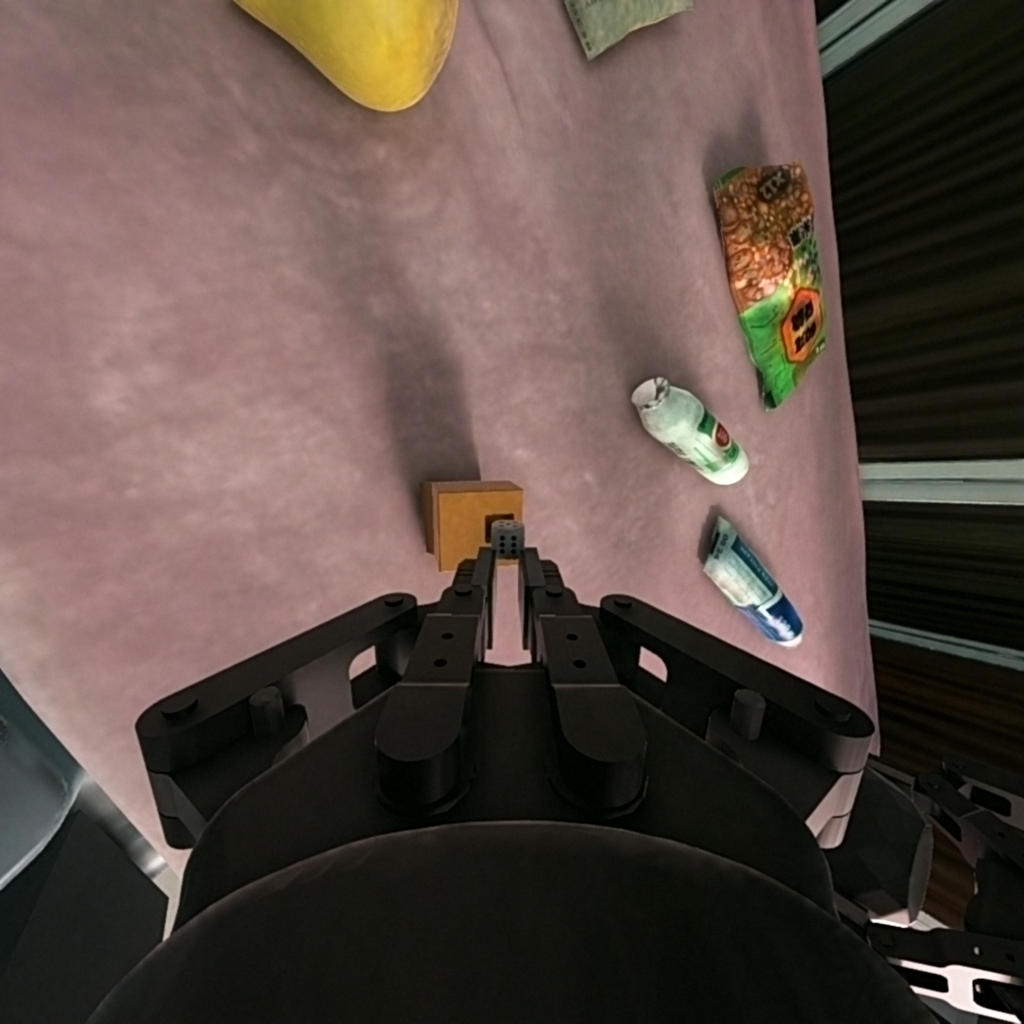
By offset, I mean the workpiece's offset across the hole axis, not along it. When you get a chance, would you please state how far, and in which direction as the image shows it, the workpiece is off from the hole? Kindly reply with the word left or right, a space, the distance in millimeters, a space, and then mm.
left 2.9 mm

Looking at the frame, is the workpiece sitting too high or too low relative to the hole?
Too high

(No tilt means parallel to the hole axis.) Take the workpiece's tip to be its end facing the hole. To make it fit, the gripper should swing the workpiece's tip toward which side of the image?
Left
